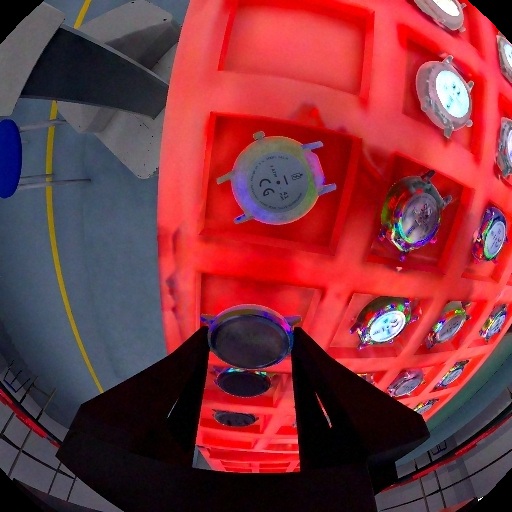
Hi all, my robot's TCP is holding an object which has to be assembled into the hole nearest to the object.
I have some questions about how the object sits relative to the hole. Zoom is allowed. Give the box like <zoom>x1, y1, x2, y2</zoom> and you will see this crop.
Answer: <zoom>150, 200, 410, 460</zoom>
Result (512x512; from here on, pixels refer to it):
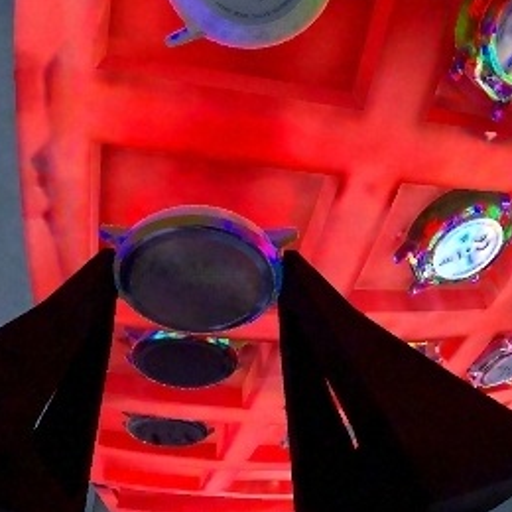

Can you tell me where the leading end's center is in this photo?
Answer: [199, 257]

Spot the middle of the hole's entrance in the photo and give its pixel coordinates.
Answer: [202, 239]

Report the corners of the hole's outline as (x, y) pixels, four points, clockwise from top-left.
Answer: [89, 139], [342, 175], [290, 310], [89, 284]

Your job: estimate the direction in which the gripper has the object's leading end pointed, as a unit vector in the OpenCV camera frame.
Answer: [0.03, -0.40, 0.91]

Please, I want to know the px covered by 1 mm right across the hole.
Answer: 3.4

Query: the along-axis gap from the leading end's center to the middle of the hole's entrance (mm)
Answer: 12

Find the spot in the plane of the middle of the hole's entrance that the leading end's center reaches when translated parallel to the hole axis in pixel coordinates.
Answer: [201, 227]

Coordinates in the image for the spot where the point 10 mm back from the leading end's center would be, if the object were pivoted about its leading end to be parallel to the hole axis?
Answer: [197, 284]

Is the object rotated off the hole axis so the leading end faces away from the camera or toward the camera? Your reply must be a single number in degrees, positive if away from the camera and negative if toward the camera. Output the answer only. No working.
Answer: 1

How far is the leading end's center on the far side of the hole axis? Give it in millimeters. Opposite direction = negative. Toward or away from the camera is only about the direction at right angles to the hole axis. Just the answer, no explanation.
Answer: -4

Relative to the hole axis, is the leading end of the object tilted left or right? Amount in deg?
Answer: 0 degrees

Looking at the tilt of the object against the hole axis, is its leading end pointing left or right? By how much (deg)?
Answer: 0 degrees

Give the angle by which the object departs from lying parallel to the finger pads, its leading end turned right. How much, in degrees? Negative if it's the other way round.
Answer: 2
